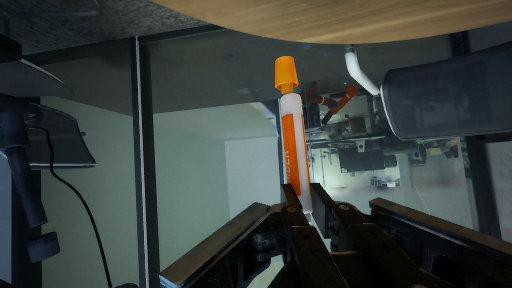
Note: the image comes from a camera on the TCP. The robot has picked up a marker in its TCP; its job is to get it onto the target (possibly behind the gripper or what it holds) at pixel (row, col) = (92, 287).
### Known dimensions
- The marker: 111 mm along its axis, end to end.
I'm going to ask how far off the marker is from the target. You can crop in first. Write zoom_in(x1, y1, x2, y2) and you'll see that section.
zoom_in(230, 70, 330, 170)
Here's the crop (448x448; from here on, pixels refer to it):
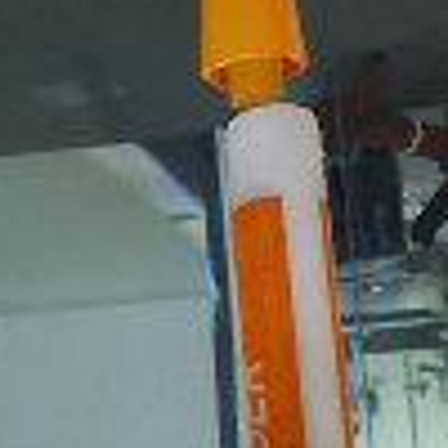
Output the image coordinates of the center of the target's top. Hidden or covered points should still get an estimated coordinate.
(257, 102)
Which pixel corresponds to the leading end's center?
(270, 126)
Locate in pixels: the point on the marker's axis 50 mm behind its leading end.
(296, 386)
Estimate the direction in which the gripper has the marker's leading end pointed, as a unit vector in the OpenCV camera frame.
[-0.05, -0.96, 0.28]
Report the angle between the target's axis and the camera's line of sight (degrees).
74 degrees
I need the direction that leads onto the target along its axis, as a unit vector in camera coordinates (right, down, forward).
[-0.08, -0.99, 0.07]
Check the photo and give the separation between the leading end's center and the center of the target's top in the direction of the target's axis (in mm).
5.0 mm
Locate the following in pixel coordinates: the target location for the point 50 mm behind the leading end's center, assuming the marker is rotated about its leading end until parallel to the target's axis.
(295, 393)
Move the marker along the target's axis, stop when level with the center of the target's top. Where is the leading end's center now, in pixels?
(268, 100)
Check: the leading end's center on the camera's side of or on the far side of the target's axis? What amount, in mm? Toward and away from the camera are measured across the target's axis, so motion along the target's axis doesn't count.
Unclear from this view: somewhere between 8.0 mm to the camera's side and 5.0 mm to the far side. I'd look again from closer, or from another side.
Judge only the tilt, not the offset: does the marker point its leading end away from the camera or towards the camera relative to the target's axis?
away
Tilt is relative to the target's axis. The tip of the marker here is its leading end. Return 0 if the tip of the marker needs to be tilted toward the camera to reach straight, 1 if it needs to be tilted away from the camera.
0
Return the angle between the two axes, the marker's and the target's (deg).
12 degrees
